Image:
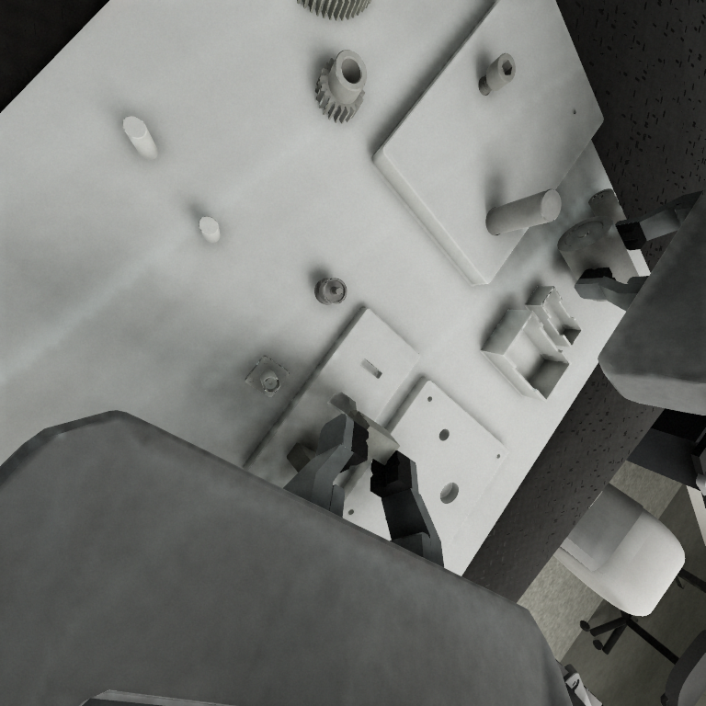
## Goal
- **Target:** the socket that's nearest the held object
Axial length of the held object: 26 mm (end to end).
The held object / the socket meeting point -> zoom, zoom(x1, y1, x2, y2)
zoom(330, 370, 430, 470)
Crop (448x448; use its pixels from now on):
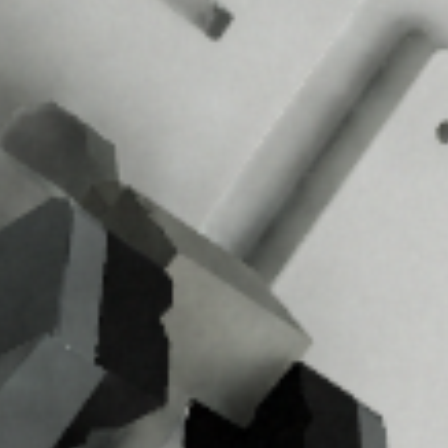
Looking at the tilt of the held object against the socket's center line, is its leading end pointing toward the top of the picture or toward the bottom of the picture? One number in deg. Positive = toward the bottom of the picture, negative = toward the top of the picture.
-4
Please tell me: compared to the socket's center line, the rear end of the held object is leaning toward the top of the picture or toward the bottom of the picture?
Down
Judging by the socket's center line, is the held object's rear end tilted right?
No
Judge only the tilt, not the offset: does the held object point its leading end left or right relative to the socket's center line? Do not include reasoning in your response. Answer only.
Right
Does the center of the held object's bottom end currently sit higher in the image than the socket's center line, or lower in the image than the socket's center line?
Lower
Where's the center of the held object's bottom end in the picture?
(132, 228)
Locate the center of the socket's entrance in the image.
(62, 154)
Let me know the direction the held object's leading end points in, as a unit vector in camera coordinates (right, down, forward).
[-0.31, -0.25, 0.92]
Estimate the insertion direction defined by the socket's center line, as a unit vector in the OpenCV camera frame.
[-0.38, -0.17, 0.91]
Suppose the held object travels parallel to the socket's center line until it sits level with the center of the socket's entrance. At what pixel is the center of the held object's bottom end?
(86, 184)
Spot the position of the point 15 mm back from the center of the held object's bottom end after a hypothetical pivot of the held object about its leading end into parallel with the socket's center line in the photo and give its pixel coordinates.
(184, 279)
